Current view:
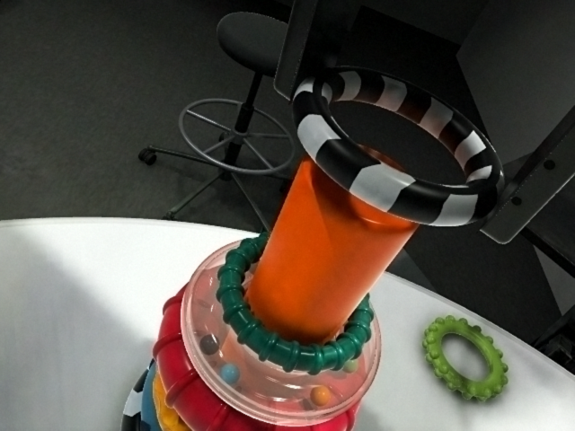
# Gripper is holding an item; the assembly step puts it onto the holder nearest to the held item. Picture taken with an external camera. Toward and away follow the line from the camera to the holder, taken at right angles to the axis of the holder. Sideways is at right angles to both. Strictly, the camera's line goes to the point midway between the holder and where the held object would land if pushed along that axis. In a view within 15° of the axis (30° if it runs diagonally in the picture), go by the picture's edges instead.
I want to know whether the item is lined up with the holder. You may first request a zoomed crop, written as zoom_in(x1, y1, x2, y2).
zoom_in(230, 40, 540, 350)
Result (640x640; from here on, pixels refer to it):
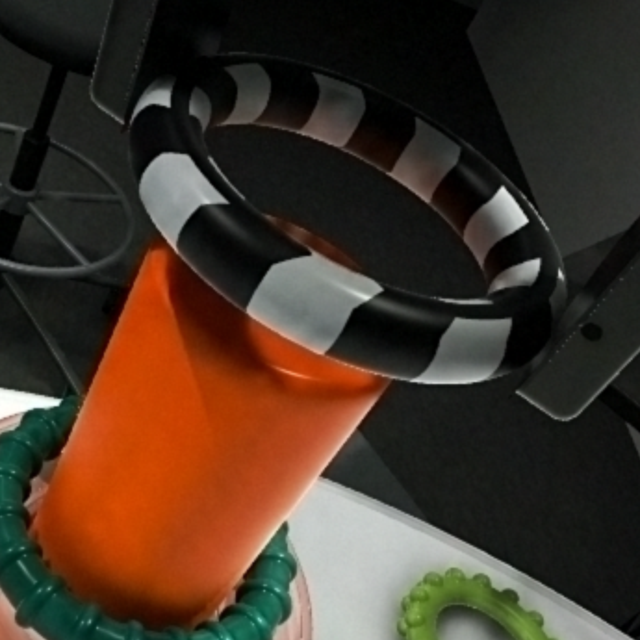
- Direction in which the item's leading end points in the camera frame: [-0.33, 0.69, 0.64]
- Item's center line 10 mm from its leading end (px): (368, 173)
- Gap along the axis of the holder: 13.1 mm
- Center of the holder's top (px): (285, 283)

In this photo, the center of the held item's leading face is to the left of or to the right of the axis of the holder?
Right

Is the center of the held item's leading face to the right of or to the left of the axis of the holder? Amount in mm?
Right, 2.0 mm
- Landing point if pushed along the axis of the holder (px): (288, 306)

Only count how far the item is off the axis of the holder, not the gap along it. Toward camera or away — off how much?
5.0 mm toward the camera.

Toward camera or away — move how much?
5.0 mm away from the camera.
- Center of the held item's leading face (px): (331, 234)
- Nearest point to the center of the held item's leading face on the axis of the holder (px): (327, 212)
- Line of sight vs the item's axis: 62 deg

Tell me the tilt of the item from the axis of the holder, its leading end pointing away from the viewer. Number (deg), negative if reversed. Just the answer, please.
0

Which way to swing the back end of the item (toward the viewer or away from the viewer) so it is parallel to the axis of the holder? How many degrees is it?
0 deg
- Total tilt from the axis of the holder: 0 deg
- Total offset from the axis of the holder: 5.4 mm
